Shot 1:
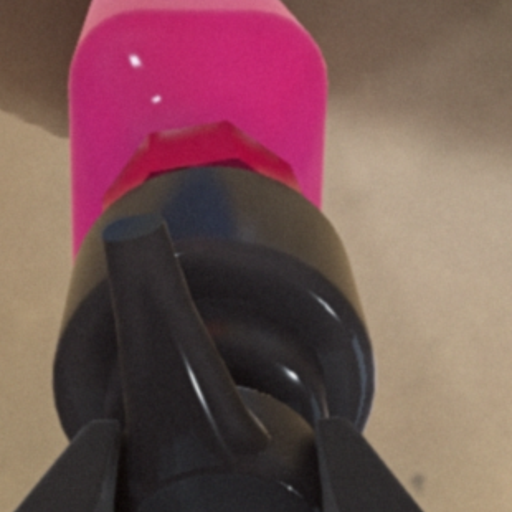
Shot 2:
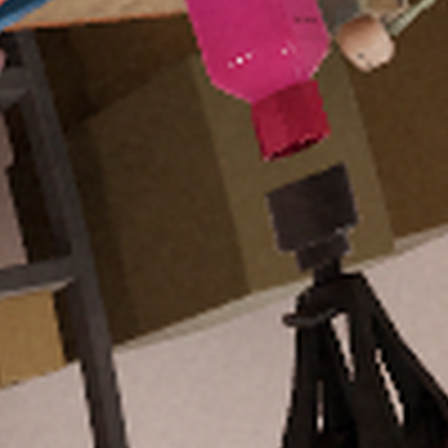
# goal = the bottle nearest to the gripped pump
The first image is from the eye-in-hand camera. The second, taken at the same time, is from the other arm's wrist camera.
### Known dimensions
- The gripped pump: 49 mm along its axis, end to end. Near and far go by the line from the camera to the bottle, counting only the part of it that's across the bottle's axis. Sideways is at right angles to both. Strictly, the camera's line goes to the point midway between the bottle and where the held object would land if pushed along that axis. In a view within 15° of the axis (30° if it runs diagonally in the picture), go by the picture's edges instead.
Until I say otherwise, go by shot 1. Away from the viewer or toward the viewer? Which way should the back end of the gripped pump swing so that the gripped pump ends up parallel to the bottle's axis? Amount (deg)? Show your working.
Leading end at (212, 298)
30 mm back along its center line: (216, 435)
If it were straight, that would be at (229, 414)
The difference has a component of 19.4 px away from the viewer
At about 8.78 px/mm, that's 19.4 / 8.78 = 2.2 mm
Its back end leans asin(2.2 / 30) = 4° that way, so its leading end points toward the viewer
=> 4 degrees toward

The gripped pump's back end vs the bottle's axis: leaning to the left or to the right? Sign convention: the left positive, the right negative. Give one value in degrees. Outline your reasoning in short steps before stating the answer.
Leading end at (212, 298)
30 mm back along its center line: (216, 435)
If it were straight, that would be at (229, 414)
The difference has a component of 15.8 px to the left
At about 9.9 px/mm, that's 15.8 / 9.9 = 1.6 mm
Its back end leans asin(1.6 / 30) = 3° that way, so its leading end points to the right
=> 3

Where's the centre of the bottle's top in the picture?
(211, 262)

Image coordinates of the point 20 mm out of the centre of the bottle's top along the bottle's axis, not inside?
(221, 324)

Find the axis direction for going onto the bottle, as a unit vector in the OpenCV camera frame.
[-0.07, -0.32, 0.94]

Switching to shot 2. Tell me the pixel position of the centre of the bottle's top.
(297, 147)

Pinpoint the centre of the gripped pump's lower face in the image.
(304, 178)

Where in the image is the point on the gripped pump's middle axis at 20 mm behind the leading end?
(318, 233)

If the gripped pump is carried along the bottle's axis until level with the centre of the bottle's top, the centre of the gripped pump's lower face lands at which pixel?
(296, 147)

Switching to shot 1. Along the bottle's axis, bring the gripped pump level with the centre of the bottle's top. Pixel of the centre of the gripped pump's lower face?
(207, 265)

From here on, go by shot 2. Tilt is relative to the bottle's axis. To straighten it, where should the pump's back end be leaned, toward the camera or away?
It should be leaned toward the camera.
